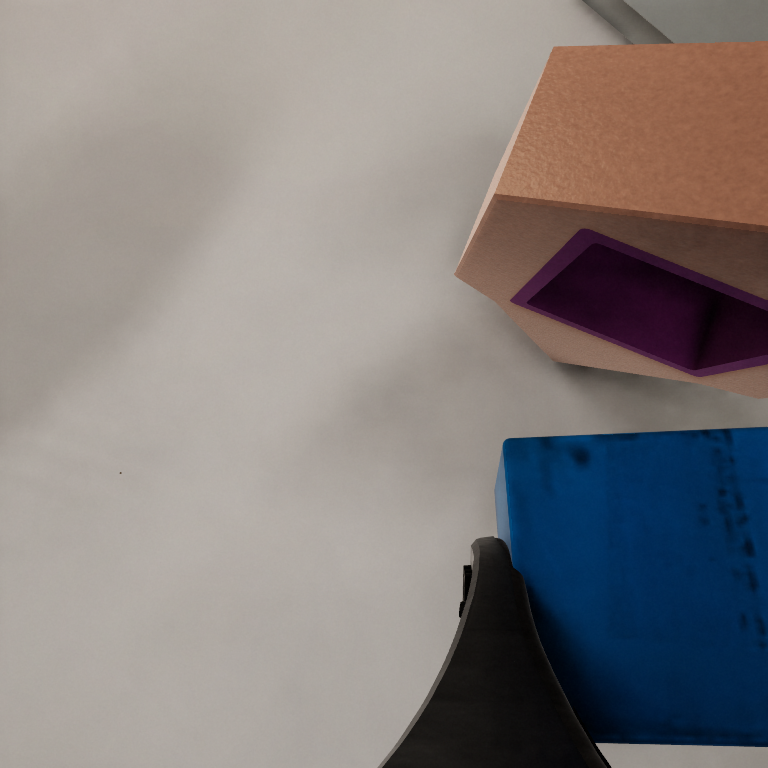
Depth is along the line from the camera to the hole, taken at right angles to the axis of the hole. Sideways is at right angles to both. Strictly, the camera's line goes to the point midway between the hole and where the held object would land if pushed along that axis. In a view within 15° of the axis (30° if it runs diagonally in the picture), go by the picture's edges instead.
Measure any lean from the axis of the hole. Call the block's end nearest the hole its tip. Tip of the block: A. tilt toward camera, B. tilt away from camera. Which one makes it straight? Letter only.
A
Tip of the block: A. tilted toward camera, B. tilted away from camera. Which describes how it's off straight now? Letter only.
B
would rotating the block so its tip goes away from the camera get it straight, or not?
no
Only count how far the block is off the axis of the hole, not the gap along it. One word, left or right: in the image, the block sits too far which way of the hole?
right
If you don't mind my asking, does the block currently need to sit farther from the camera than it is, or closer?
farther
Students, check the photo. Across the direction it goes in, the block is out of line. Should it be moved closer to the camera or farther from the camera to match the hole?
Farther
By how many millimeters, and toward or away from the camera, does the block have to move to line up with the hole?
5.3 mm away from the camera.
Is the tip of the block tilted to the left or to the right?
The tip is tilted to the left.
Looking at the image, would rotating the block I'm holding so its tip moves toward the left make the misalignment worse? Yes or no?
Yes
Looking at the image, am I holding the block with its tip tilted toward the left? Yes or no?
Yes
